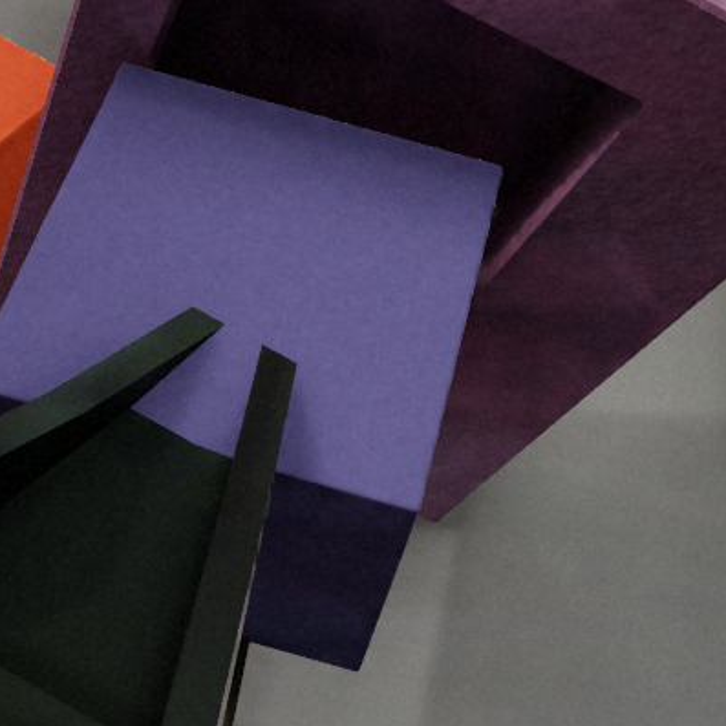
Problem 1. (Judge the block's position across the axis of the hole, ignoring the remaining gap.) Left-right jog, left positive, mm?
-3.1 mm
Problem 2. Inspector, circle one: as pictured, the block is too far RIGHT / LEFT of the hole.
Left
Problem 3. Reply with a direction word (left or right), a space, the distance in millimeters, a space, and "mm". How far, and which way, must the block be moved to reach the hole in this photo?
right 3.1 mm
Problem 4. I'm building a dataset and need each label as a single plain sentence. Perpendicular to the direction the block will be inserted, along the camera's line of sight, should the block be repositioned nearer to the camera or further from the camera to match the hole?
It should be repositioned nearer to the camera.
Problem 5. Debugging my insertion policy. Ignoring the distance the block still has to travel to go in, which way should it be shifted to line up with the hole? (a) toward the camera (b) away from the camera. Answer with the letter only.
a
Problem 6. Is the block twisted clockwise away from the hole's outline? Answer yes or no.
No
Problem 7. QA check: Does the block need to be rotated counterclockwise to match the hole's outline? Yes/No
No
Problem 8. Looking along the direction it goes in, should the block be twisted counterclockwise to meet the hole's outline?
No.
